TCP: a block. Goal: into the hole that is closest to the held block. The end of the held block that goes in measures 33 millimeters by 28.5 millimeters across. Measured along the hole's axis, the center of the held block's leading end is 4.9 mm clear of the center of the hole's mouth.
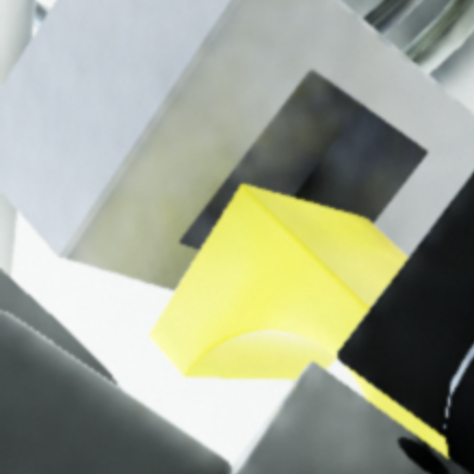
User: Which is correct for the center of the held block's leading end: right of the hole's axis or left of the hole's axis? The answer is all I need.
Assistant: left
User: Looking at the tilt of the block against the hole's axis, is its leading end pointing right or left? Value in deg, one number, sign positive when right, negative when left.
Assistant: -0.3
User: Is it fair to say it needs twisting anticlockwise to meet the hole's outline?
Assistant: No
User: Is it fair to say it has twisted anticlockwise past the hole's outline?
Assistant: Yes
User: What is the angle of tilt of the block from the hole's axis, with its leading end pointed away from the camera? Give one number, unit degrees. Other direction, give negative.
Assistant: -0.9
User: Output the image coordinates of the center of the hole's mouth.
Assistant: (314,193)
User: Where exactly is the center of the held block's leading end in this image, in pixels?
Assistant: (262,272)
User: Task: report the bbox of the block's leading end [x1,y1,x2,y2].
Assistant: [144, 180, 368, 346]
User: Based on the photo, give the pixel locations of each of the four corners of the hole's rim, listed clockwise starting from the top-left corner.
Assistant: (305,63), (429,151), (321,294), (179,243)
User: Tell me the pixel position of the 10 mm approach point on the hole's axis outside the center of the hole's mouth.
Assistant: (350,229)
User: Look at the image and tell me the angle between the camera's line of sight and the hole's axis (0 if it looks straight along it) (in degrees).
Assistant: 52.1°
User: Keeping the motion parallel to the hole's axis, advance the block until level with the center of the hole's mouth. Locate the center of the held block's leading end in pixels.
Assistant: (245,254)
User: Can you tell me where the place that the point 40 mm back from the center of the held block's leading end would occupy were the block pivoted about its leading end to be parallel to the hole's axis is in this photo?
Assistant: (417,432)
